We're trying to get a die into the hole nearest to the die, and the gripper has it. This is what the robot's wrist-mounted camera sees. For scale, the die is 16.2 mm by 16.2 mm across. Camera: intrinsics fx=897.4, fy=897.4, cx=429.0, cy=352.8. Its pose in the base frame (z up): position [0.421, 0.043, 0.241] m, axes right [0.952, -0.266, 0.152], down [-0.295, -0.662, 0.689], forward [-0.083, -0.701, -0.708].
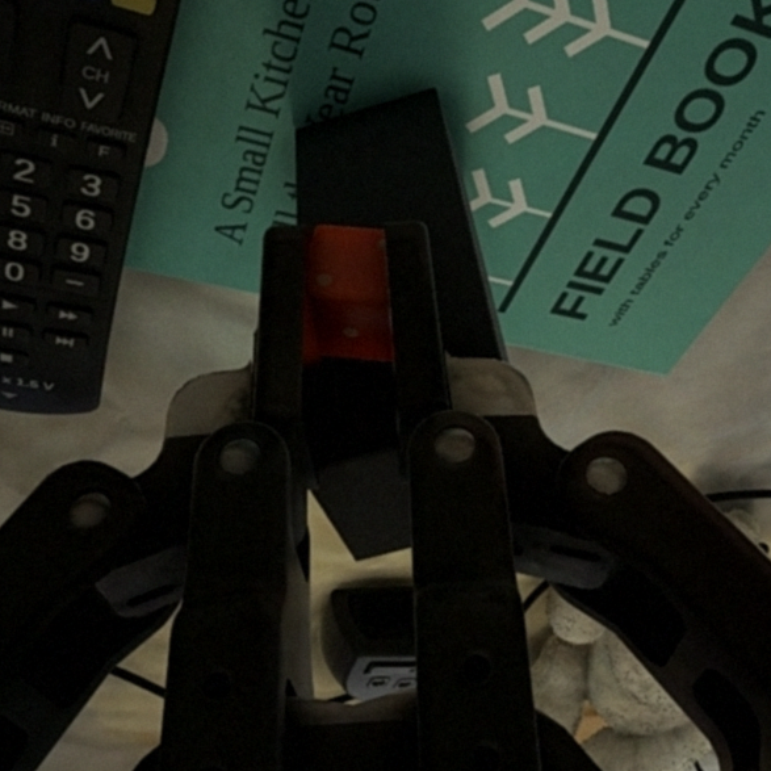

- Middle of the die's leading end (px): (362, 323)
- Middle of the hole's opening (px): (382, 362)
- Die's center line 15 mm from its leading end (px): (355, 266)
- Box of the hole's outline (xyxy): [331, 314, 438, 415]
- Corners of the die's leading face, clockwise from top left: (325, 285), (414, 292), (402, 365), (308, 357)
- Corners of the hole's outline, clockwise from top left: (331, 341), (426, 314), (438, 387), (335, 415)
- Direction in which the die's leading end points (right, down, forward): [0.01, 0.58, 0.81]
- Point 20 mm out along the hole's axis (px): (346, 284)
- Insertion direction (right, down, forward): [0.27, 0.66, 0.70]
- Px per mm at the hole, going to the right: 5.5
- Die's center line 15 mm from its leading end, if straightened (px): (333, 260)
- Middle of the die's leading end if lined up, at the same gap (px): (364, 323)
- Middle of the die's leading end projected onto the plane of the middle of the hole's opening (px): (380, 363)

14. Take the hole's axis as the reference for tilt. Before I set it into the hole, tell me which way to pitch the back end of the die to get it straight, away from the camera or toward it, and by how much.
Away from the camera by 12°

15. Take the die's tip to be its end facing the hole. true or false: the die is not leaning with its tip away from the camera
false

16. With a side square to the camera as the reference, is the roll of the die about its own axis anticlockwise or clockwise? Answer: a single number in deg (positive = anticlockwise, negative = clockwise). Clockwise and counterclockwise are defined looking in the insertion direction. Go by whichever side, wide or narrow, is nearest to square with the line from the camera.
-15

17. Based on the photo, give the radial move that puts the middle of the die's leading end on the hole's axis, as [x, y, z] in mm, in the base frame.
[0.3, 0.0, 0.1]

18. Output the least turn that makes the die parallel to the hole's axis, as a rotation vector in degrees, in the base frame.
[-10, 0, 13]

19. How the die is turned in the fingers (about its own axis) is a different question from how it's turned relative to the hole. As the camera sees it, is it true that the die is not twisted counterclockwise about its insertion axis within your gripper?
Yes

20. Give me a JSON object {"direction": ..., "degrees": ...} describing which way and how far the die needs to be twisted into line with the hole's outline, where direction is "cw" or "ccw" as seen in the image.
{"direction": "ccw", "degrees": 15}

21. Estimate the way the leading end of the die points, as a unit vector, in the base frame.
[-0.23, -0.96, -0.17]

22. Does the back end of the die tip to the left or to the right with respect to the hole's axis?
Right
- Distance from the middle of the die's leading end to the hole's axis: 0.3 mm
